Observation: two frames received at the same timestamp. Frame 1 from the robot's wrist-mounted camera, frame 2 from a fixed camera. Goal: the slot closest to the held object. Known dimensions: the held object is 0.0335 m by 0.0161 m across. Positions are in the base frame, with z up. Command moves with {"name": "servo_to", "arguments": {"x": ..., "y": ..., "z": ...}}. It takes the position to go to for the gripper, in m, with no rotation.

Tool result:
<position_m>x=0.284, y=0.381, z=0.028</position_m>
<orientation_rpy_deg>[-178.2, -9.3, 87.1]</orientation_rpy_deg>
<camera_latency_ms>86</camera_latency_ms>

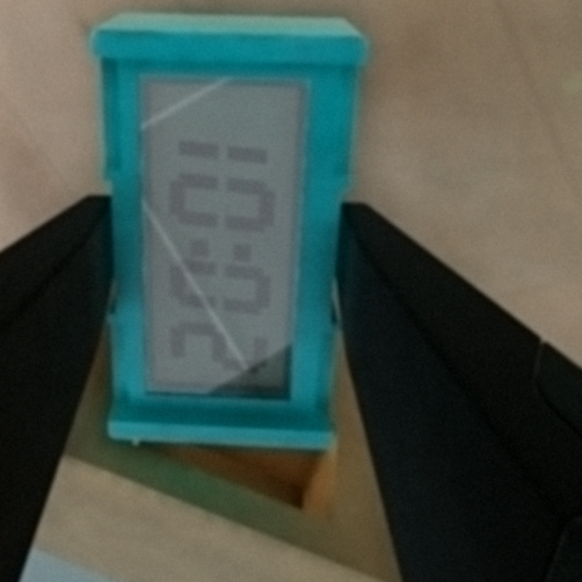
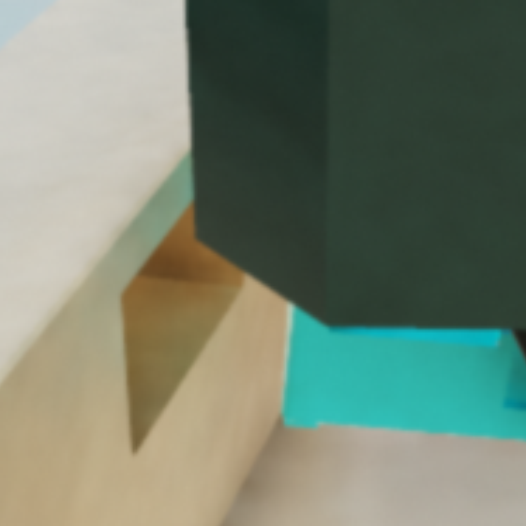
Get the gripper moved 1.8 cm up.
{"name": "servo_to", "arguments": {"x": 0.284, "y": 0.381, "z": 0.046}}
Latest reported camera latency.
86 ms
